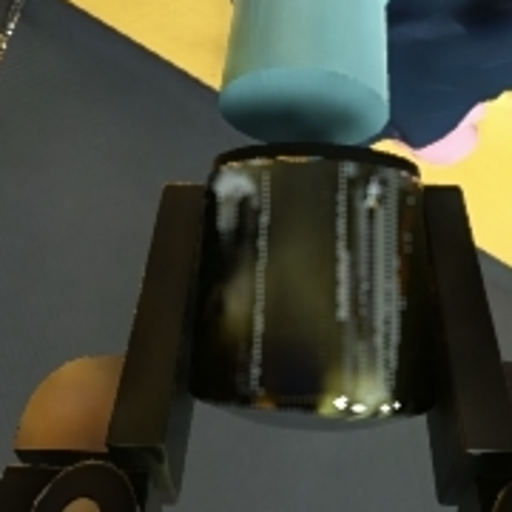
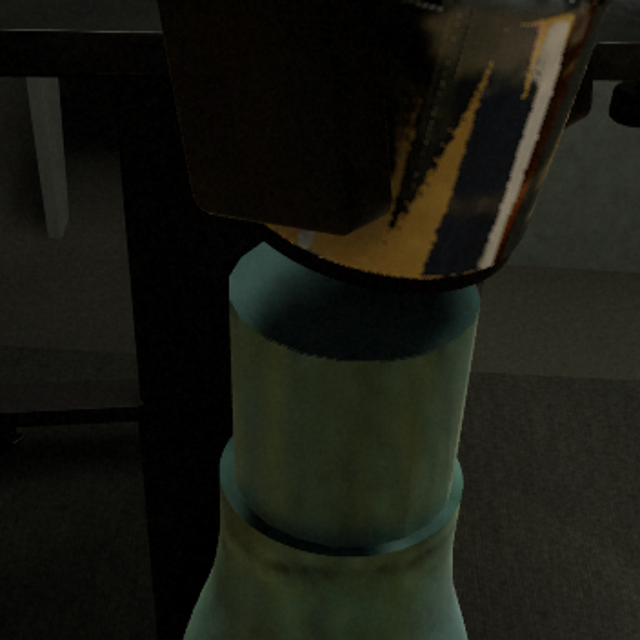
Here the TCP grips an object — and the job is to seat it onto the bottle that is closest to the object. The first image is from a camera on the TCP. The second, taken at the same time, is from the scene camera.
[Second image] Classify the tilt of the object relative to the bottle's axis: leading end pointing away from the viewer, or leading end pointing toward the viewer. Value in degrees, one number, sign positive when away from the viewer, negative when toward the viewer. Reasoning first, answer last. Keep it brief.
If it were straight, the object would be seen about 63° from end-on
It's seen about 58° from end-on
Its rear end leans 63 - 58 = 5° toward the viewer, so its leading end points away from the viewer
Answer: 5

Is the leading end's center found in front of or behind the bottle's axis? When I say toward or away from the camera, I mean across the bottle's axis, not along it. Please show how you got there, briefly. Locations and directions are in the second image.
The second image: leading end at (373, 200), bottle at (354, 287)
The first image: leading end at (315, 169), bottle at (302, 113)
Let g be the gap along the axis, d the offset away from the second image's camera, and s the offset to the right in the second image
s ≈ 1.4 mm
In the second image it looks 10.3 mm out along the axis: 0.86 g + 0.52 d = 10.3
In the first image it looks 9.3 mm out along the axis: 0.89 g - 0.27 d + 0.37 s = 9.3
Solving: g = 10.6 mm, d = 2.3 mm
Answer: behind
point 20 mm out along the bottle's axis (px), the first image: (296, 223)
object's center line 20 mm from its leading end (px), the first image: (311, 297)
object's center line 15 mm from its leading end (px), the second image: (400, 83)
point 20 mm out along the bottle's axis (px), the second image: (366, 132)
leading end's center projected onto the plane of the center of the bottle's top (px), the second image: (366, 278)
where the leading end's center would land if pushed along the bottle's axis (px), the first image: (316, 114)

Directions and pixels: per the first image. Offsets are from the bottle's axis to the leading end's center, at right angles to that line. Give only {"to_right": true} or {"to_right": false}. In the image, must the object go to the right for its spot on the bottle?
{"to_right": false}

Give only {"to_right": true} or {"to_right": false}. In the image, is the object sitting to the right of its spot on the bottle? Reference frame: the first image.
{"to_right": true}
